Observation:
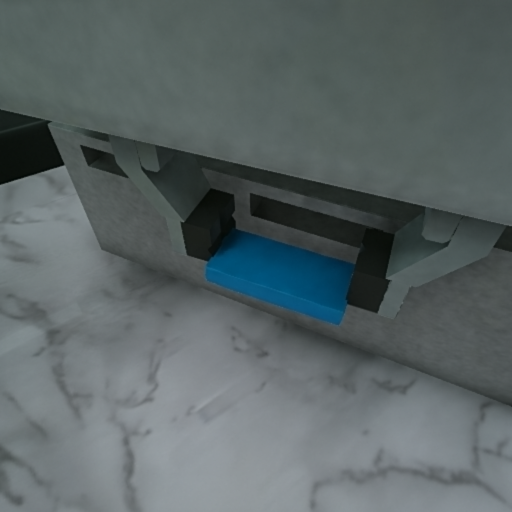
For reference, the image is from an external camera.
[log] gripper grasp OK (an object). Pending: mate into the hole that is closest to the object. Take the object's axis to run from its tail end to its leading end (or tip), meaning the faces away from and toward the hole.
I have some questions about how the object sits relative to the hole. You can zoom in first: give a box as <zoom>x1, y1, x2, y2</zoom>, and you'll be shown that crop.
<zoom>210, 120, 450, 360</zoom>
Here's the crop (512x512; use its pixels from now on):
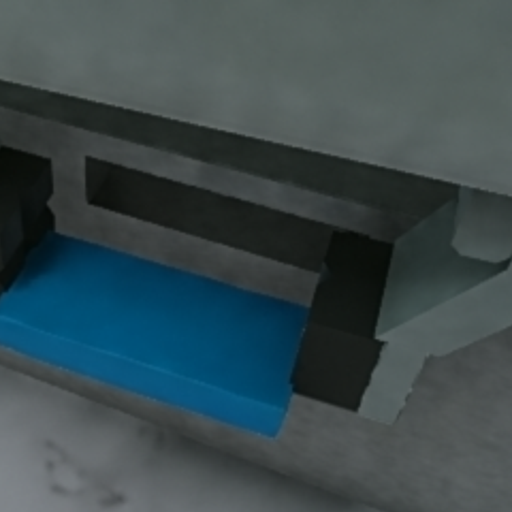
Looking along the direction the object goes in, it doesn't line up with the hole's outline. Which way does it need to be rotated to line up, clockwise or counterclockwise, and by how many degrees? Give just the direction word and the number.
counterclockwise 2
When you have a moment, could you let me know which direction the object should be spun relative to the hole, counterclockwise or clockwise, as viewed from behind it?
Counterclockwise
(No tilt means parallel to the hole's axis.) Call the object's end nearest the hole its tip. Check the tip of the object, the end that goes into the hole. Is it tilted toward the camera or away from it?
Away from it
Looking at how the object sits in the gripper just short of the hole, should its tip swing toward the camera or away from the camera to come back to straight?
Its tip should swing 2° toward the camera.
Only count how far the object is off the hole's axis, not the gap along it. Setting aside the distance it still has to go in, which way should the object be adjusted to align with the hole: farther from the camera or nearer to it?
Nearer
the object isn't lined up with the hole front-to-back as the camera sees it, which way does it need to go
forward, toward the camera
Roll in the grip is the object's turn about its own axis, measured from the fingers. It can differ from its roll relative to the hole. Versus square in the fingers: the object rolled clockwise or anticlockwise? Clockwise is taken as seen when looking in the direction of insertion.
clockwise
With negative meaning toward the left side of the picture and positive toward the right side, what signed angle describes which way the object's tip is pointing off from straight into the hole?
-3°
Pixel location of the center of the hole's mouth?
(216, 218)
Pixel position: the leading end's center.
(173, 282)
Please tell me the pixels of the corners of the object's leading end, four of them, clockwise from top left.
(44, 228), (316, 308), (306, 339), (45, 259)
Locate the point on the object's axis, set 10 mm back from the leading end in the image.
(152, 327)
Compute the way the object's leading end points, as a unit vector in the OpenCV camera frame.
[0.37, -0.66, 0.65]
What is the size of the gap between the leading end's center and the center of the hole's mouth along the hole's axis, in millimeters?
12.9
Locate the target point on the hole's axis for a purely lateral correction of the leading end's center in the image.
(187, 270)
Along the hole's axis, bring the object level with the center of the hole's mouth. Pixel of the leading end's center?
(202, 231)
